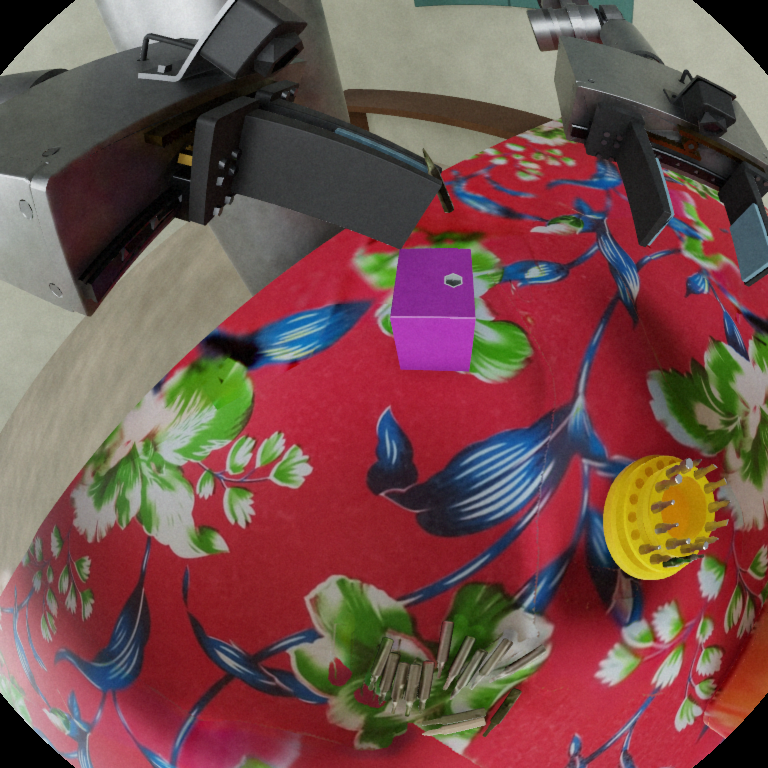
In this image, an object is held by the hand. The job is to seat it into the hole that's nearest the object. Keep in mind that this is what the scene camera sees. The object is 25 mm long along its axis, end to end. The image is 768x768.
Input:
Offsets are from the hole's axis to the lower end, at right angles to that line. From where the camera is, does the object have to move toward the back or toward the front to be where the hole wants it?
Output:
front

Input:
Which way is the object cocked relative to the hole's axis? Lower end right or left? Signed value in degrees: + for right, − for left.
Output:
18

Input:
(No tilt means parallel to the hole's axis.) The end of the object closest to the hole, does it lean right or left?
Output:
It leans right.

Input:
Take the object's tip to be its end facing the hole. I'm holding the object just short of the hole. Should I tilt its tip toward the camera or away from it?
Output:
Away from the camera.

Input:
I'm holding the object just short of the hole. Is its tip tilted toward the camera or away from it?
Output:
Toward the camera.
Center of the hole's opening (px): (453, 280)
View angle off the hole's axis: 46°
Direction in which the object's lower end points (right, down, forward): [0.43, 0.54, 0.72]
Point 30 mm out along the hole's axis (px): (453, 220)
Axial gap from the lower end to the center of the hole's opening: 31 mm
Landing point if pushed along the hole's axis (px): (450, 272)
